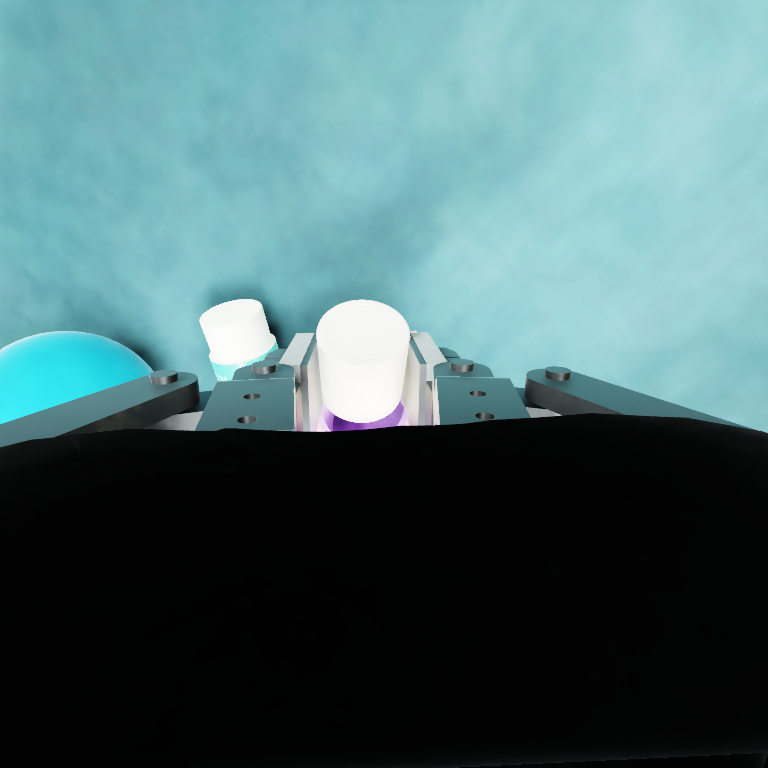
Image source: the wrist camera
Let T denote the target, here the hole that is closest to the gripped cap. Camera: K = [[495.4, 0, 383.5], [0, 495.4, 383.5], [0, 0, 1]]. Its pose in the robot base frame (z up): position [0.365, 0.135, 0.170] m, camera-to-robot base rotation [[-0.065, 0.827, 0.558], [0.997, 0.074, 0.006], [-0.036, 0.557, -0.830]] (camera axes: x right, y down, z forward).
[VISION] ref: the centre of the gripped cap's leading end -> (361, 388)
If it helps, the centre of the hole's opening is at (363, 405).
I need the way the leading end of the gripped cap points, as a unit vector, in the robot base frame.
[0.95, -0.01, -0.32]
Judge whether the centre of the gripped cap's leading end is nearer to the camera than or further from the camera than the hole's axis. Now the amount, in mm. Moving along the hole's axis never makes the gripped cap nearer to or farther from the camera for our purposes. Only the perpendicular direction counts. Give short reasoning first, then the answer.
Leading end at (361, 388), hole at (363, 405)
Gap along the axis ≈ 4.1 mm
Pushed straight in, it lands at (363, 394)
Its miss has a component of 10.4 px further from the camera
Scale that way ≈ 2.88 px/mm
Offset = 10.4 / 2.88 = 3.6 mm
=> 3.6 mm further
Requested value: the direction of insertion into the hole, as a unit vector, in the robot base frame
[0.84, 0.15, -0.52]
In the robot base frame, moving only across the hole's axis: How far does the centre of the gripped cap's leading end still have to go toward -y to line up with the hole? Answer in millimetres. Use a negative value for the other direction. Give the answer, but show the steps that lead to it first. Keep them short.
Move to the right ≈ -1.3 mm, along [-0.32, 0.91, -0.27]
Move further from the camera ≈ -3.6 mm, along [-0.43, -0.39, -0.81]
y: -1.3 × 0.91 + -3.6 × -0.39 = 0.2 mm
=> -0.2
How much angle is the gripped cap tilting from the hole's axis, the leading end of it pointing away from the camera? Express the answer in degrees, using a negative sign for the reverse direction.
-8
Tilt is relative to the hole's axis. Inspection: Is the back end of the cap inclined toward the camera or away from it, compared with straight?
The back end is inclined 8° away from the camera.
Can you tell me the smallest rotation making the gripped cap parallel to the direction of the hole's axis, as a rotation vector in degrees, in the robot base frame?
[3, 13, 9]
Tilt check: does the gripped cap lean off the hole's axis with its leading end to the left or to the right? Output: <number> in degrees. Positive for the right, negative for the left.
-13
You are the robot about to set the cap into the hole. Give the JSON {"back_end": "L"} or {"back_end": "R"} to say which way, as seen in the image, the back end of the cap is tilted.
{"back_end": "R"}
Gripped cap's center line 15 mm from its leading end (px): (362, 357)
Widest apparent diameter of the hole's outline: 82 px
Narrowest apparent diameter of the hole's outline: 75 px
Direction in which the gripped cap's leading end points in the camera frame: [-0.06, 0.60, 0.80]
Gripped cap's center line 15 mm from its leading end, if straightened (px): (353, 366)
